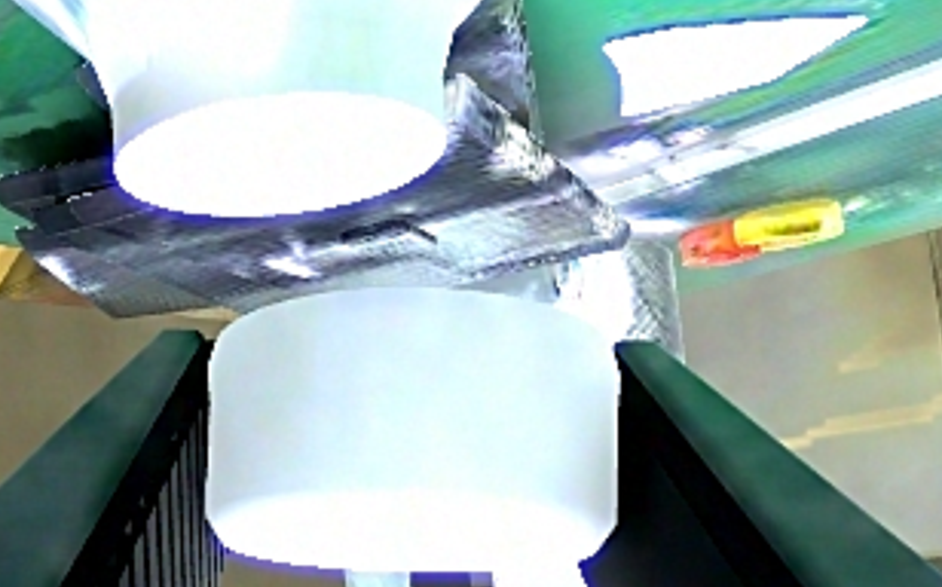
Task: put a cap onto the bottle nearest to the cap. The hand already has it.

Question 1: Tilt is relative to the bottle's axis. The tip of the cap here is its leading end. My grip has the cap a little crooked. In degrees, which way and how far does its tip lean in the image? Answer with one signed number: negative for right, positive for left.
-8°
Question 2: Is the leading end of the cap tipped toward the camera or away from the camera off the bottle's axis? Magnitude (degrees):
8° away
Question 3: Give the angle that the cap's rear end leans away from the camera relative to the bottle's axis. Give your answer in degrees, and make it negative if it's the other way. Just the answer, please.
-8
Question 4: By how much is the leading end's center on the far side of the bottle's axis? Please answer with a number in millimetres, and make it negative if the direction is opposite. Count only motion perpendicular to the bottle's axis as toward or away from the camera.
-0.3
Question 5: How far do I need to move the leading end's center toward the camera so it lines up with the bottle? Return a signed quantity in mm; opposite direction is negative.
-0.3
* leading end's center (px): (411, 360)
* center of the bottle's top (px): (282, 162)
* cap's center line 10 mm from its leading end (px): (409, 469)
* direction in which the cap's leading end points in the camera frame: [0.03, -0.98, 0.19]
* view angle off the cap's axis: 72°
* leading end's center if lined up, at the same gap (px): (304, 373)
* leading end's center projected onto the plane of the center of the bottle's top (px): (387, 148)
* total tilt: 11°
